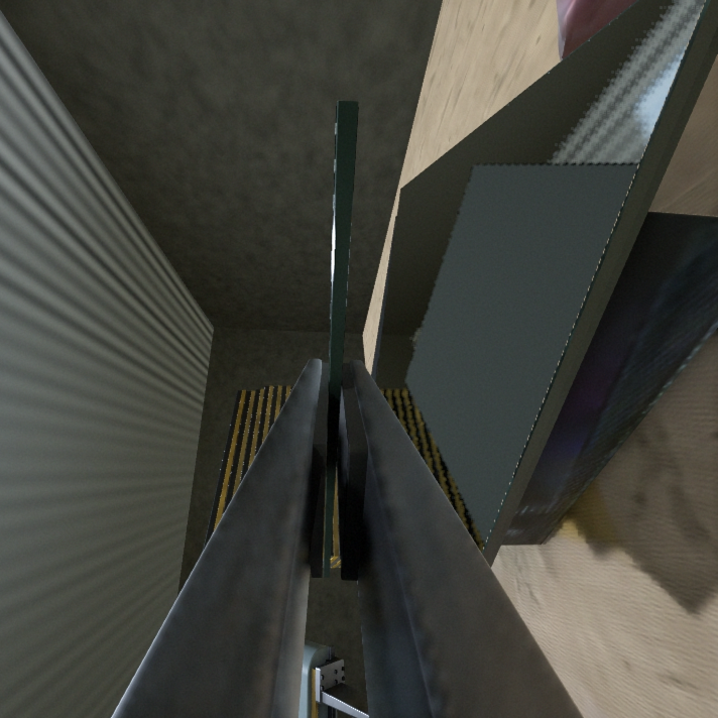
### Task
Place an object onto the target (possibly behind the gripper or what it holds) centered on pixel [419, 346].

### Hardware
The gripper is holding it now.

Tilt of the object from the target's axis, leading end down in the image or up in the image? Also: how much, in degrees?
0°

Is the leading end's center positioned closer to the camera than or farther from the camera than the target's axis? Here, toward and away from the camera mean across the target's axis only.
farther

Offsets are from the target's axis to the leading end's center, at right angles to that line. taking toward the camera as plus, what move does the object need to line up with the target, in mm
+10.2 mm

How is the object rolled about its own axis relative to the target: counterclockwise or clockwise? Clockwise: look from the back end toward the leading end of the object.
clockwise

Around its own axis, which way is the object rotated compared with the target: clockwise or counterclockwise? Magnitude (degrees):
clockwise, 13°

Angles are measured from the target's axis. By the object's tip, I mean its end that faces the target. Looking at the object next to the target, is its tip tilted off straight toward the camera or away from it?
Its tip is tilted off toward the camera.
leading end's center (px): (335, 344)
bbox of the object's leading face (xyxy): [329, 100, 359, 577]
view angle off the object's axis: 89°
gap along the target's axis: 40.8 mm
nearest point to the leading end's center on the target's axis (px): (337, 343)
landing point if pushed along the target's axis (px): (412, 347)
